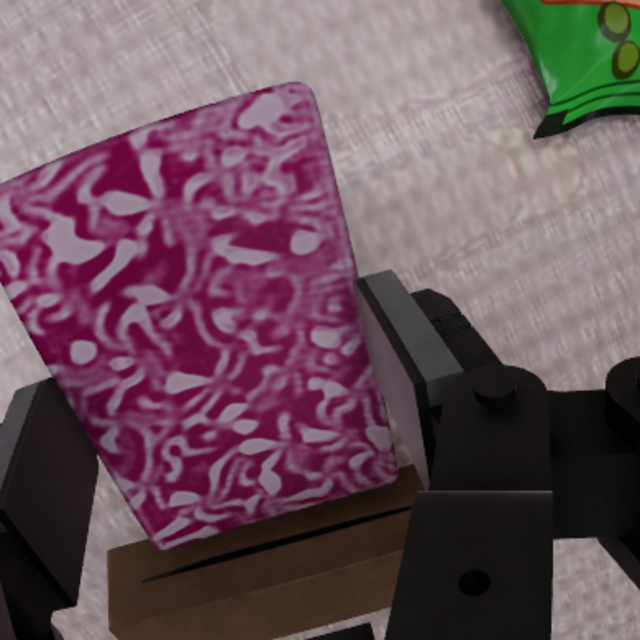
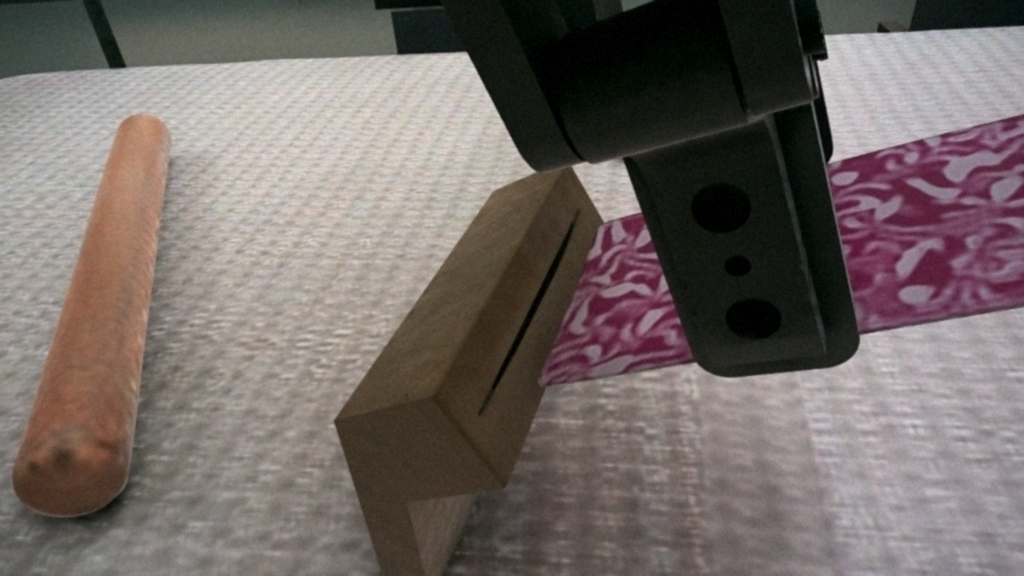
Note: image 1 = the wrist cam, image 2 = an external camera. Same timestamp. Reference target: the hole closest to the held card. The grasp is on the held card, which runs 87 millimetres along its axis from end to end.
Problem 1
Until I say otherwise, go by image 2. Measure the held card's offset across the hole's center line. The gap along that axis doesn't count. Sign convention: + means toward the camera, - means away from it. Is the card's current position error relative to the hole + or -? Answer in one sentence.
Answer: The error is -.
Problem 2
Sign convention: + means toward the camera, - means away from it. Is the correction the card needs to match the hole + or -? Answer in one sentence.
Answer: The correction is +.
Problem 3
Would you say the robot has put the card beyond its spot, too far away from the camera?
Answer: Yes
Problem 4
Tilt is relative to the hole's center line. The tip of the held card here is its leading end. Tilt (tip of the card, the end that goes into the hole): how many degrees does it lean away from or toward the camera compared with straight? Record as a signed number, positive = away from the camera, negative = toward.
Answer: -4.1°
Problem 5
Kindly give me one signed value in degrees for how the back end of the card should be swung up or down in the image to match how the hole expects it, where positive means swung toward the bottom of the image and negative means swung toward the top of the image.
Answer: -4.3°
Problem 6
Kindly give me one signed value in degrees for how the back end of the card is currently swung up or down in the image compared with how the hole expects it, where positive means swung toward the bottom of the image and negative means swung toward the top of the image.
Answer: +4.3°
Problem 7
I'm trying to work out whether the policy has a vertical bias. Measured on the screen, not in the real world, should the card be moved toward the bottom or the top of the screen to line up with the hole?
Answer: Top
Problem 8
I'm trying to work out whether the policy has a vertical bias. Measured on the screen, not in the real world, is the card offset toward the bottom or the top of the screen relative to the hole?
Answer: Bottom
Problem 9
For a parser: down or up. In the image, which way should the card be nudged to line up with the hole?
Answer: up
